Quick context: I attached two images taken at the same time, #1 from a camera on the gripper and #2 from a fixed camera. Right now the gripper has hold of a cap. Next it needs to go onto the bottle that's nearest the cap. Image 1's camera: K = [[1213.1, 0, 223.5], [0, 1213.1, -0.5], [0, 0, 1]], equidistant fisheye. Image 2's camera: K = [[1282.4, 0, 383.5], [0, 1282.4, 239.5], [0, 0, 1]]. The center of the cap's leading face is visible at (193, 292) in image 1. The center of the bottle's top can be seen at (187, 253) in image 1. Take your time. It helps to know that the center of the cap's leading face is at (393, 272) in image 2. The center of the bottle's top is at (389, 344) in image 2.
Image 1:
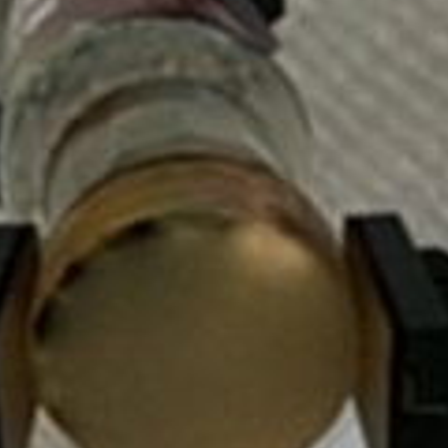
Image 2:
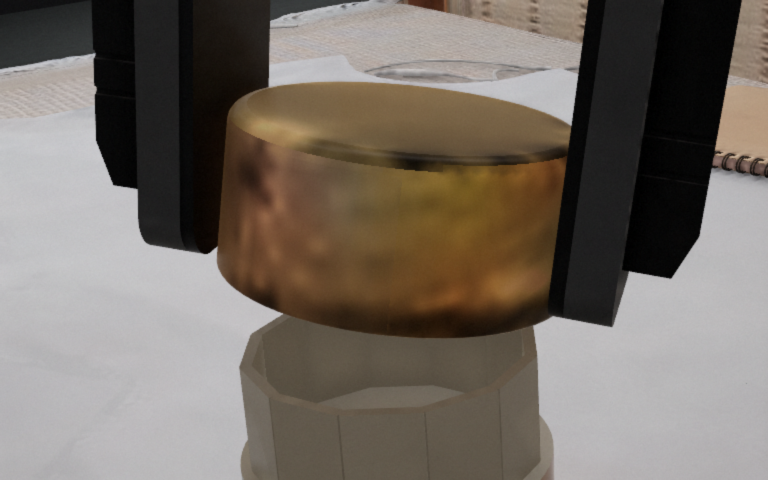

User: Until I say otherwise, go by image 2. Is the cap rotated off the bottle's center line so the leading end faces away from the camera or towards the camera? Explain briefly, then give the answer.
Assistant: Leading end at (393, 272)
10 mm back along its center line: (401, 189)
If it were straight, that would be at (386, 190)
The difference has a component of 1.2 px away from the camera
At about 2.74 px/mm, that's 1.2 / 2.74 = 0.4 mm
Its tail end leans asin(0.4 / 10) = 2° that way, so its leading end points towards the camera
So: Towards
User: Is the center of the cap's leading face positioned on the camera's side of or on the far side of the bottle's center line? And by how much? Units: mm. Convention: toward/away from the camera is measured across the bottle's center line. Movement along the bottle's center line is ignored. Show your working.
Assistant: Image 2: leading end at (393, 272), bottle at (389, 344)
Image 1: leading end at (193, 292), bottle at (187, 253)
Let g be the gap along the axis, d the offset away from image 2's camera, and s the offset to the right in image 2
s ≈ 1.1 mm
In image 2 it looks 8.2 mm out along the axis: 0.91 g + 0.42 d = 8.2
In image 1 it looks 5.1 mm out along the axis: 0.39 g + 0.92 d = 5.1
Solving: g = 8.0 mm, d = 2.1 mm
So: 2.1 mm to the far side
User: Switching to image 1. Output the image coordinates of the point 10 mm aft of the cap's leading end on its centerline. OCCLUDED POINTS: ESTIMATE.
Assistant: (193, 330)
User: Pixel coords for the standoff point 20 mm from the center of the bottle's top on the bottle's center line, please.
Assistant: (210, 312)
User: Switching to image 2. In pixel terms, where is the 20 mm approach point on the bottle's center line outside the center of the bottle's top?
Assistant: (376, 180)
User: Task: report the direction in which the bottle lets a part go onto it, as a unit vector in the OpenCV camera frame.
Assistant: [0.07, 0.94, 0.35]
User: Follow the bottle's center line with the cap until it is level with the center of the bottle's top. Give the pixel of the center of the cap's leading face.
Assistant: (397, 336)
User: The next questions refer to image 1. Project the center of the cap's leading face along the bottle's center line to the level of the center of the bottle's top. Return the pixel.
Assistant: (184, 269)
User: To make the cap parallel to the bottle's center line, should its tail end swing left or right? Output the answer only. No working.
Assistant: Right
